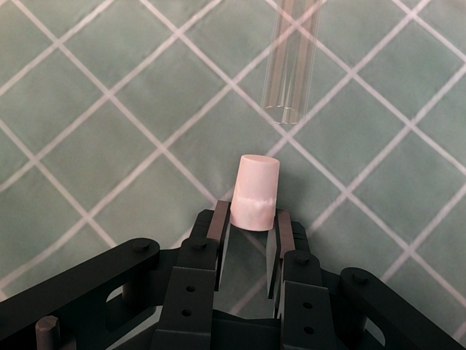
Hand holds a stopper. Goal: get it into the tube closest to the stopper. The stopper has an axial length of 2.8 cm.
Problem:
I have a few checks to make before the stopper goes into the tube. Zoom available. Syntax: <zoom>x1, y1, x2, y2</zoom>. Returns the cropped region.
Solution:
<zoom>130, 60, 330, 260</zoom>
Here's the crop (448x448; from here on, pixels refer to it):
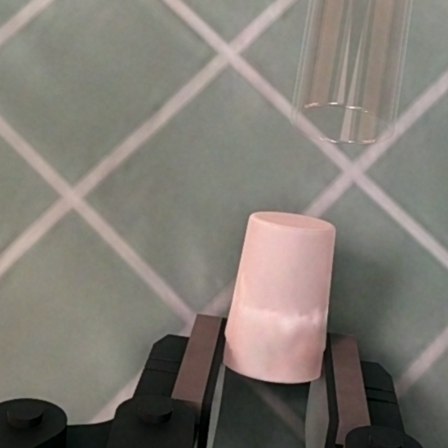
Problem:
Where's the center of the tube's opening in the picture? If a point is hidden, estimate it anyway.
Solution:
(341, 127)
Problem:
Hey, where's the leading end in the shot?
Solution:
(292, 219)
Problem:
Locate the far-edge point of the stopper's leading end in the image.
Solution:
(294, 213)
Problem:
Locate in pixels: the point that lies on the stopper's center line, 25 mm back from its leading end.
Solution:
(273, 349)
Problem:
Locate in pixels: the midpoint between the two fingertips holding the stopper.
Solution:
(268, 383)
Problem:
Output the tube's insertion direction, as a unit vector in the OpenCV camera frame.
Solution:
[0.17, -0.97, 0.19]
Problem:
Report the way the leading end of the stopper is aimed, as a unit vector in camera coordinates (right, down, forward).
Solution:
[0.13, -0.97, -0.21]
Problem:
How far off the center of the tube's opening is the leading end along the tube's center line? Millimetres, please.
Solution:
19.9 mm
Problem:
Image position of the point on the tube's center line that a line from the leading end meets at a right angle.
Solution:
(326, 228)
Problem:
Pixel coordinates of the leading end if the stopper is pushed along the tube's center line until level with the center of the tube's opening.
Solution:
(309, 117)
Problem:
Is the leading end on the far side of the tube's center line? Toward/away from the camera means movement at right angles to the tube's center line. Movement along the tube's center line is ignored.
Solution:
no
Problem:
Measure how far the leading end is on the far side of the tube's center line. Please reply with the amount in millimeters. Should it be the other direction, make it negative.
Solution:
-2.5
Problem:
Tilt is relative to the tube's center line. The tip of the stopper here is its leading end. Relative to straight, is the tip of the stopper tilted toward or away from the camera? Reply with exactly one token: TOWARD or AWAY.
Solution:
TOWARD
